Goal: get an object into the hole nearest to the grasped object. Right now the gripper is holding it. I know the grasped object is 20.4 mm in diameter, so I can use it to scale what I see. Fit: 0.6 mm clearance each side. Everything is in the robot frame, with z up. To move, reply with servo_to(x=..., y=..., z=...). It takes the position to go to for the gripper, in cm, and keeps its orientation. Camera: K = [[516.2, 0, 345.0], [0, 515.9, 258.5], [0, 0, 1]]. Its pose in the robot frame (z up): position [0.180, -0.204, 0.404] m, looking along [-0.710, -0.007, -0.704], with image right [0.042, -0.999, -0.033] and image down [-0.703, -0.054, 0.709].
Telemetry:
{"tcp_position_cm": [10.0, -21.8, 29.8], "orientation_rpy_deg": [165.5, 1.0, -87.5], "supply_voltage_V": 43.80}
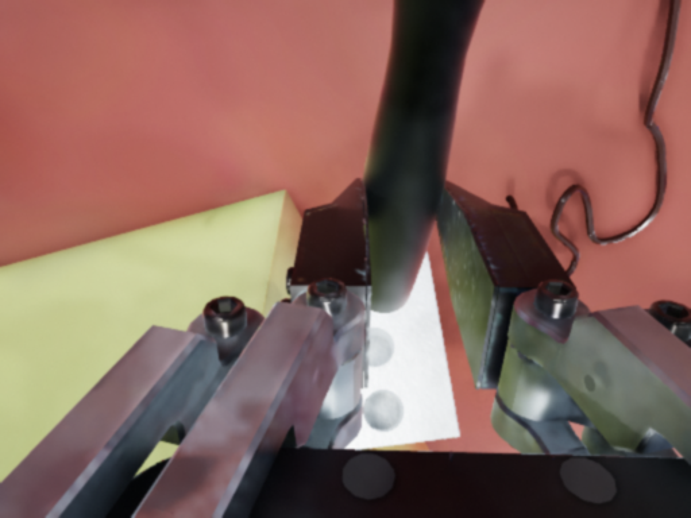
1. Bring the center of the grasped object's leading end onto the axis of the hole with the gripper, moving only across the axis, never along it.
servo_to(x=9.6, y=-21.6, z=30.5)
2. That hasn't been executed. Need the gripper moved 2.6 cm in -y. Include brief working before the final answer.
Now at [10.0, -21.8, 29.8]
Move by [0.0, -2.6, 0.0]
x: 10.0 + 0.0 = 10.0
y: -21.8 - 2.6 = -24.4
z: 29.8 + 0.0 = 29.8
Answer: servo_to(x=10.0, y=-24.4, z=29.8)
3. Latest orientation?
[165.5, 1.0, -87.5]
